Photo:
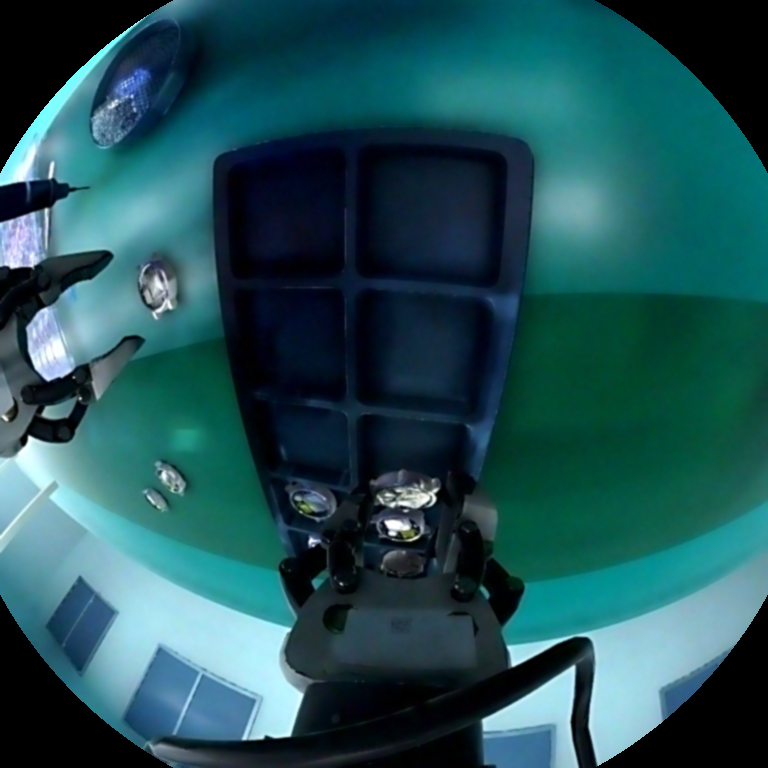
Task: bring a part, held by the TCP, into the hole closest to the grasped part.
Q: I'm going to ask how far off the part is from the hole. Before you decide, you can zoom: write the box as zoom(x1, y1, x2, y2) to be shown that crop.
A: zoom(300, 370, 530, 600)
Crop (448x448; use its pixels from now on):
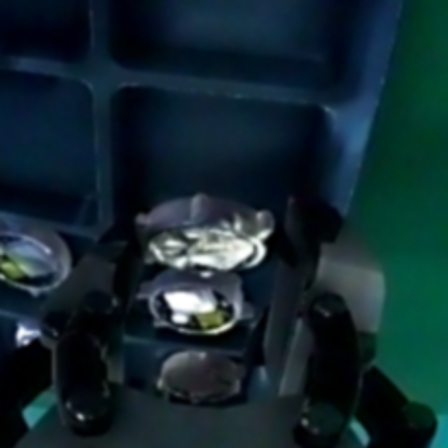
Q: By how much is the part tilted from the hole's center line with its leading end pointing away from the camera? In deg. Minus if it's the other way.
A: -16.9
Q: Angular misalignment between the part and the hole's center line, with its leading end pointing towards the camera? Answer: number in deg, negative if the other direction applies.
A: 16.9
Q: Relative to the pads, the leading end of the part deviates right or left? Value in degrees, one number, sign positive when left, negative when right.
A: 0.1
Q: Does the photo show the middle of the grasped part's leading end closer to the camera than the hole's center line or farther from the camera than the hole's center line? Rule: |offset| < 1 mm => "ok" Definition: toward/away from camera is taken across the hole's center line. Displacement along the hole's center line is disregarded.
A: Farther
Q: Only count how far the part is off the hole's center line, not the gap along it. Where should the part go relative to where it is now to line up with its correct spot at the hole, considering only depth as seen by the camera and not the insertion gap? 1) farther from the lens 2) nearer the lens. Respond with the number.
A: 2
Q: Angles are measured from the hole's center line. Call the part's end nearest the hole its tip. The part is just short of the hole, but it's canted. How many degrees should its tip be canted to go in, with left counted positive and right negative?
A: -4.1°
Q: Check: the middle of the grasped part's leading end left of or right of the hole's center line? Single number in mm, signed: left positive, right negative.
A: 1
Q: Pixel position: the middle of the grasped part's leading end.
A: (206,222)
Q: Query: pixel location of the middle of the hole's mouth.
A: (214,178)
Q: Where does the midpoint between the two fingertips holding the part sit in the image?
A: (205,241)
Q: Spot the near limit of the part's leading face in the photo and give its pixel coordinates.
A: (211,194)
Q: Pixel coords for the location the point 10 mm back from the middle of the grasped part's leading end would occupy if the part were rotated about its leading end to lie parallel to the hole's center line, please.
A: (202,246)
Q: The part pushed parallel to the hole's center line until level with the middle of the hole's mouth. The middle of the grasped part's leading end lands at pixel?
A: (209,203)
